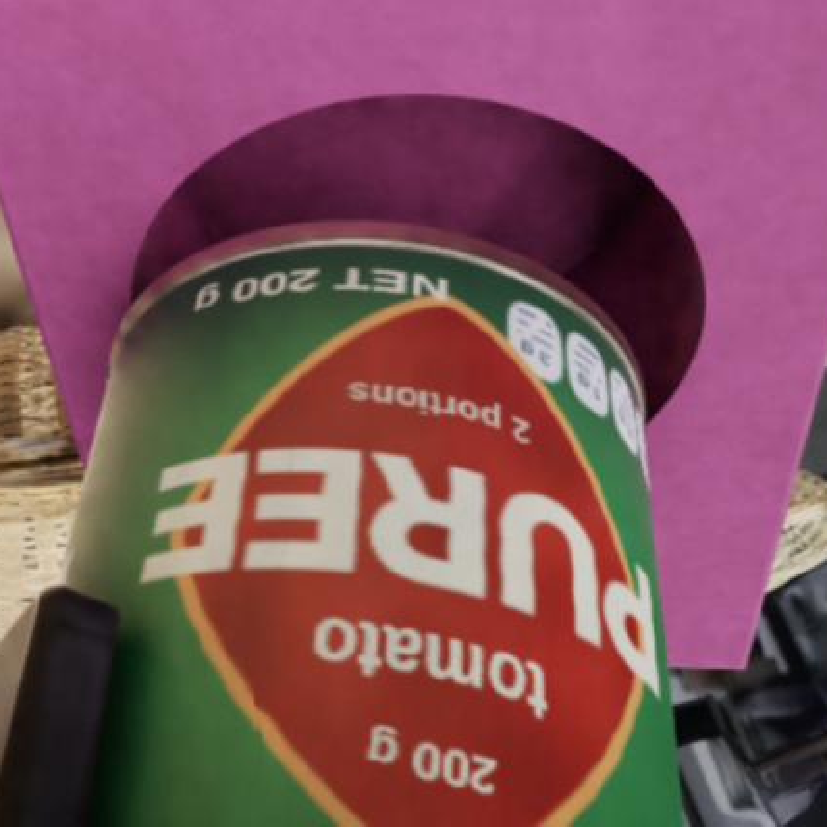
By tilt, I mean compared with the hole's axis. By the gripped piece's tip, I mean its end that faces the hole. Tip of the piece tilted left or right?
Right
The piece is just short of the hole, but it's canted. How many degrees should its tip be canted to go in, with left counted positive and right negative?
+2°
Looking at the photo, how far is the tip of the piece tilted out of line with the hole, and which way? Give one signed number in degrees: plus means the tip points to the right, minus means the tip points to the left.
2°
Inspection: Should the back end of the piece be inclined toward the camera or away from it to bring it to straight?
The back end should be inclined 5° toward the camera.
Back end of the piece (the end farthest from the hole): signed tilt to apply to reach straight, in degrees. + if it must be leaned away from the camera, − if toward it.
-5°
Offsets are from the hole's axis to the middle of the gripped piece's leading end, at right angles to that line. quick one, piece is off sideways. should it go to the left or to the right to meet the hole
to the right
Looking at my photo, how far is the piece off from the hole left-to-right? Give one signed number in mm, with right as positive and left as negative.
-5 mm
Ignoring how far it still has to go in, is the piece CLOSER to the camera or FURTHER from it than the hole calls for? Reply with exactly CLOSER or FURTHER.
FURTHER
